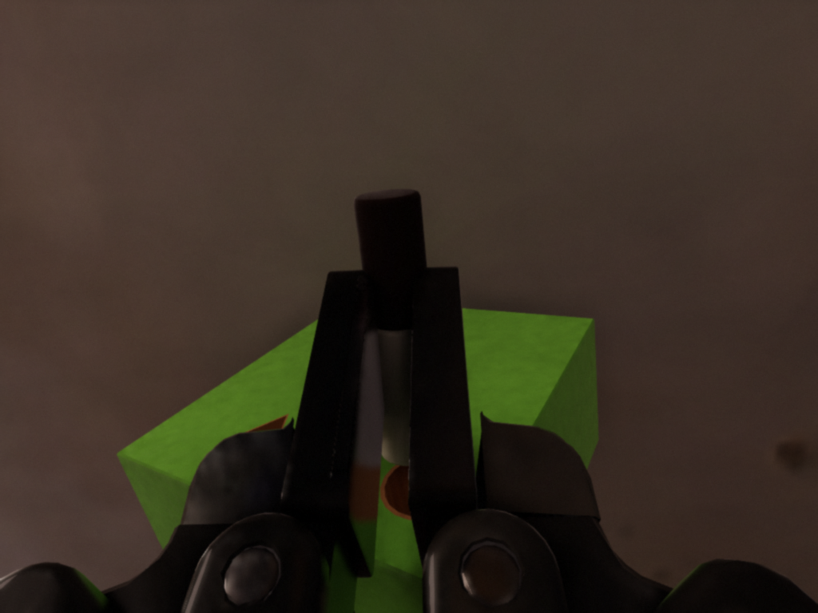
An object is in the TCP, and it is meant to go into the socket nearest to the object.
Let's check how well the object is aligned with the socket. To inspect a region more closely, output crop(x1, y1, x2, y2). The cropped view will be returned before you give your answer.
crop(310, 270, 630, 590)
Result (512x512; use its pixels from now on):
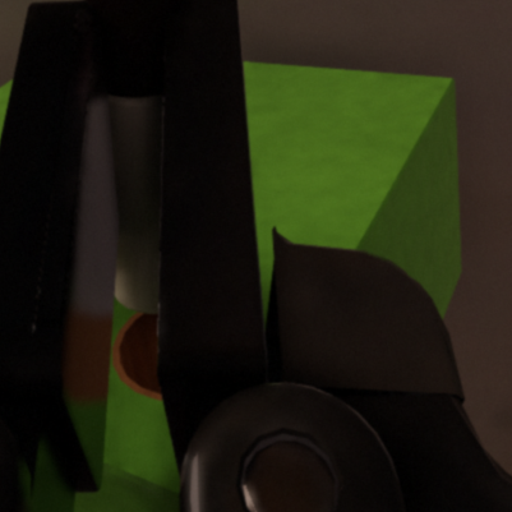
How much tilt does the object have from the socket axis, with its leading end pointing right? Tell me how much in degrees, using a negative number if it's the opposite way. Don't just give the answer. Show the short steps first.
Leading end at (156, 287)
30 mm back along its center line: (141, 30)
If it were straight, that would be at (103, 38)
The difference has a component of 38.8 px right
At about 10.33 px/mm, that's 38.8 / 10.33 = 3.8 mm
Its tail end leans asin(3.8 / 30) = 7° that way, so its leading end points left
Answer: -7
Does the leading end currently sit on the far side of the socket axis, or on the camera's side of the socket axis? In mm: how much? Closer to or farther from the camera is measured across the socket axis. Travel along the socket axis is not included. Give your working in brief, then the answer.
Leading end at (156, 287), socket at (186, 342)
Gap along the axis ≈ 6.8 mm
Pushed straight in, it lands at (166, 335)
Its miss has a component of 11.1 px away from the camera
Scale that way ≈ 6.19 px/mm
Offset = 11.1 / 6.19 = 1.8 mm
Answer: 1.8 mm to the far side
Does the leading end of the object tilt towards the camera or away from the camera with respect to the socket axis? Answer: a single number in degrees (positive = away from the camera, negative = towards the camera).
-1
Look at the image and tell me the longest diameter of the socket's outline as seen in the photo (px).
137
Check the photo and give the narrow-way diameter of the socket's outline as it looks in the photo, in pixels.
95
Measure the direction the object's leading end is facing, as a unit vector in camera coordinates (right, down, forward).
[0.05, 0.93, 0.36]
